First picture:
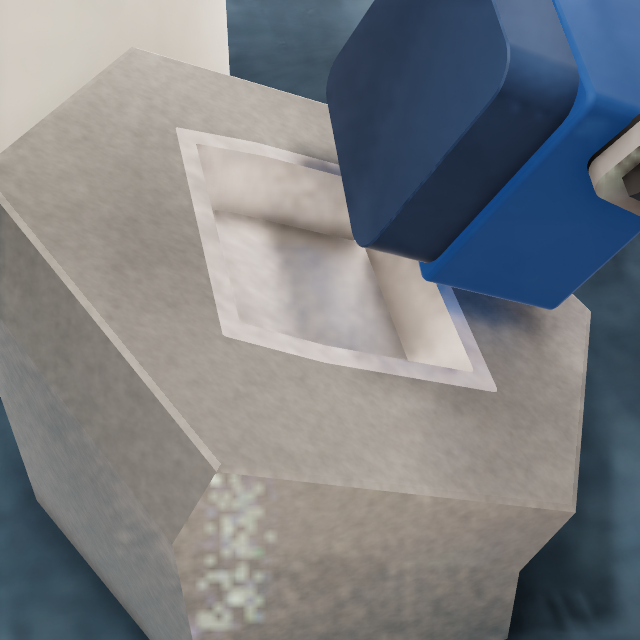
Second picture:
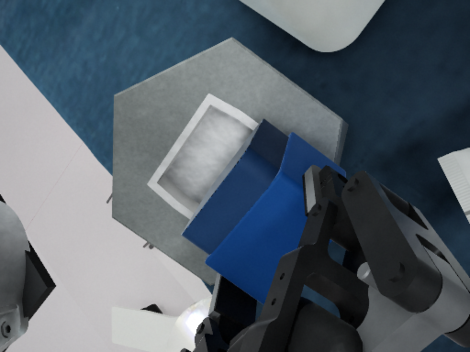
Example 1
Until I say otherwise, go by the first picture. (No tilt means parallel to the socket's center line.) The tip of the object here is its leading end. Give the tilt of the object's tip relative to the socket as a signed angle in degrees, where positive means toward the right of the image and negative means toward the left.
-6.2°
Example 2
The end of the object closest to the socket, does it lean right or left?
It leans left.
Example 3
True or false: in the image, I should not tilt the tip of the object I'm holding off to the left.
True
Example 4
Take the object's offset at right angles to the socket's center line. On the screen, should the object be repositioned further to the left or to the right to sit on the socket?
It should be repositioned further to the left.
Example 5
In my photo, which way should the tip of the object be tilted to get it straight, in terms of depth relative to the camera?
Toward the camera
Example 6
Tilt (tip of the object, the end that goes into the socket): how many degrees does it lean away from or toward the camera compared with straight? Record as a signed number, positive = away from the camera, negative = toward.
8.9°
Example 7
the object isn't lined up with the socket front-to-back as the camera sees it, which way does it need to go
forward, toward the camera
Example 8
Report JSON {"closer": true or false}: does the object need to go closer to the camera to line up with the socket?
{"closer": true}
